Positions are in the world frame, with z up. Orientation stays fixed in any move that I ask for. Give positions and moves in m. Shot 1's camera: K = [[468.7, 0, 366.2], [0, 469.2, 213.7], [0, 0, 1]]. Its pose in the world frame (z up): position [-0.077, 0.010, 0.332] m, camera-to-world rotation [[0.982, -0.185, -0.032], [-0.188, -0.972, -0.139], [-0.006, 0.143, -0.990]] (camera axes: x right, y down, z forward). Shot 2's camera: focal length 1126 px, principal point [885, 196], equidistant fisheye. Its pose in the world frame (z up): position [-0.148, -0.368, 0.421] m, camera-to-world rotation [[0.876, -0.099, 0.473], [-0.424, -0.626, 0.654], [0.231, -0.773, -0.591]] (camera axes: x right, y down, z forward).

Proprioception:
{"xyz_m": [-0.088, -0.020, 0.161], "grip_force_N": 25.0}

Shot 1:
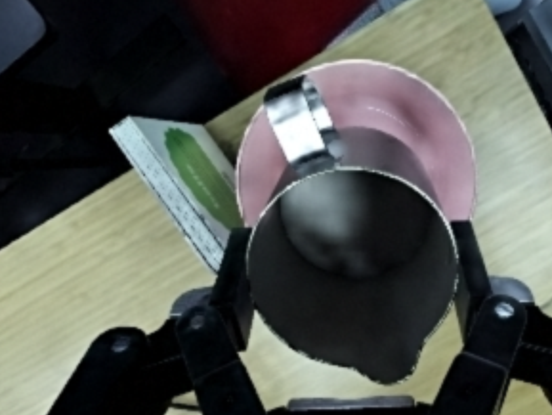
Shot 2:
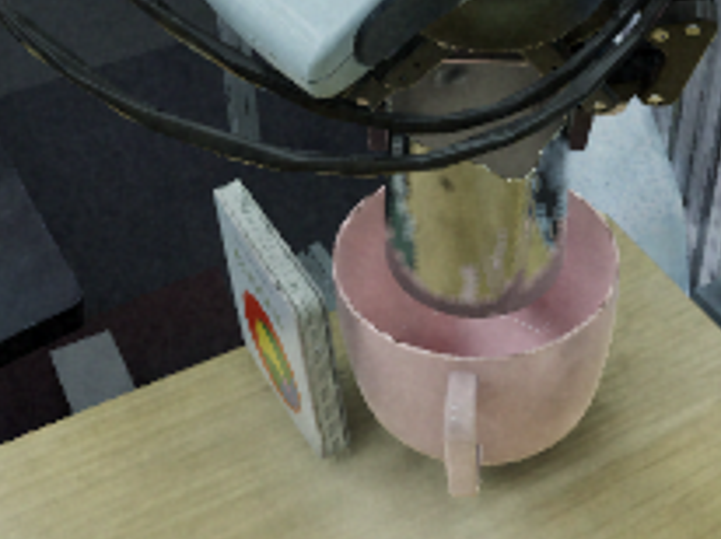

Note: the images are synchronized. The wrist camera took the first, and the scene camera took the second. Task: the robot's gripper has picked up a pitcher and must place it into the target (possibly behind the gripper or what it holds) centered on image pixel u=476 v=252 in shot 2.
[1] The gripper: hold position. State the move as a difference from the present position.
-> [0.000, 0.000, 0.000]
